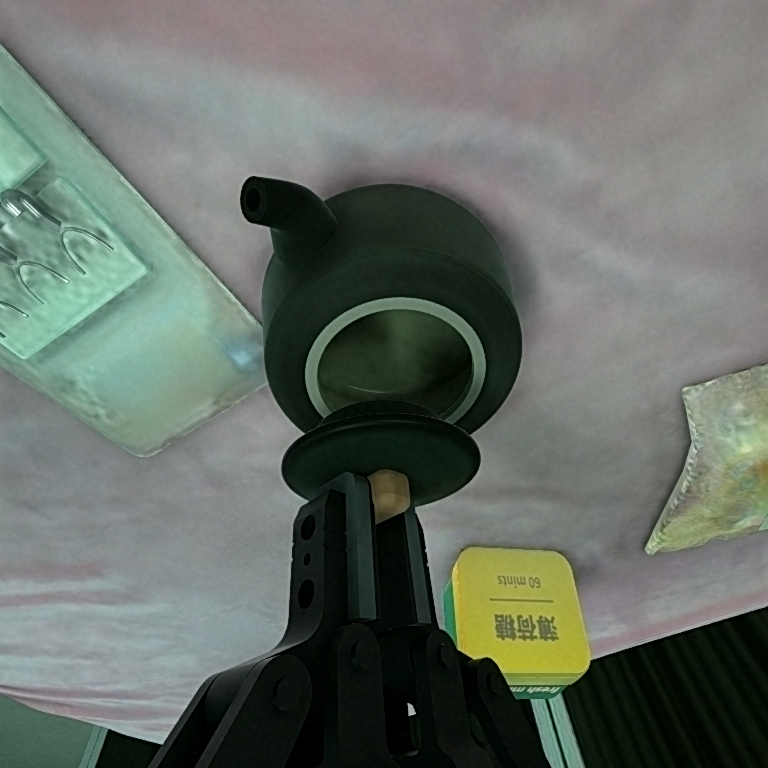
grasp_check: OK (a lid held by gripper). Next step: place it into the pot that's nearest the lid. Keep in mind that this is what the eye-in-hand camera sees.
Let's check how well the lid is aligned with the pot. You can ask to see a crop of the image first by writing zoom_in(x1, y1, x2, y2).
zoom_in(180, 220, 560, 600)
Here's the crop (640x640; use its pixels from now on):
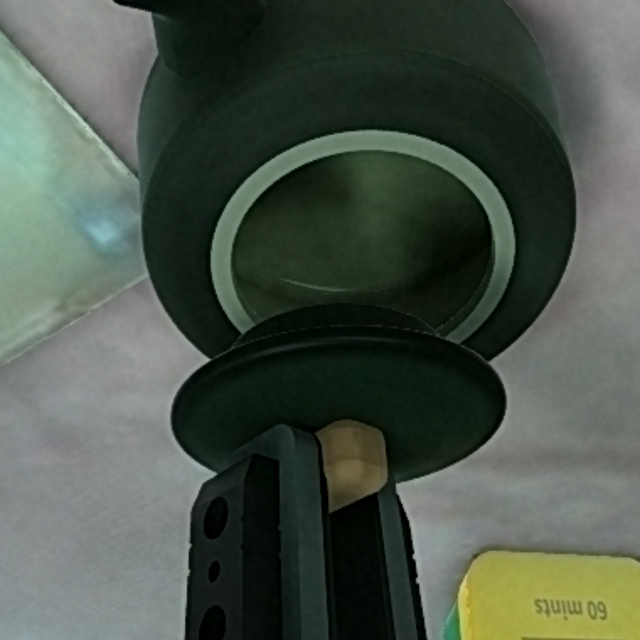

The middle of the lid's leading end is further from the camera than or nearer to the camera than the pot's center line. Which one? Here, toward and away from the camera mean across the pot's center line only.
further

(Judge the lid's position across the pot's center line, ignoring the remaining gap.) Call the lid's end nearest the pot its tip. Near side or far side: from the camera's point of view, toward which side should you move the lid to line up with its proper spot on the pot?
Near side

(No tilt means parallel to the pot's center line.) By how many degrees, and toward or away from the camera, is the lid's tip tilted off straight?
15 degrees, toward the camera.

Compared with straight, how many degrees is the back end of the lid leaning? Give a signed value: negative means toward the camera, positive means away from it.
+15°

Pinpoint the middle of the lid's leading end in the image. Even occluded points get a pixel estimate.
(336, 365)

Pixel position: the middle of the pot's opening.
(364, 269)

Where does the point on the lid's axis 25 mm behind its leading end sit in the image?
(344, 492)

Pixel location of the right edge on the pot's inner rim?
(496, 255)

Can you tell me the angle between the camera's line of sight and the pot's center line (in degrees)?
37°

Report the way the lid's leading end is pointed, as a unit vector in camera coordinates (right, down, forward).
[-0.06, -0.79, 0.61]

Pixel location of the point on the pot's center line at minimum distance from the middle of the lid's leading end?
(369, 305)

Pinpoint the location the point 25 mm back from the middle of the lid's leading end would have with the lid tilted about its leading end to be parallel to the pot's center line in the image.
(344, 472)
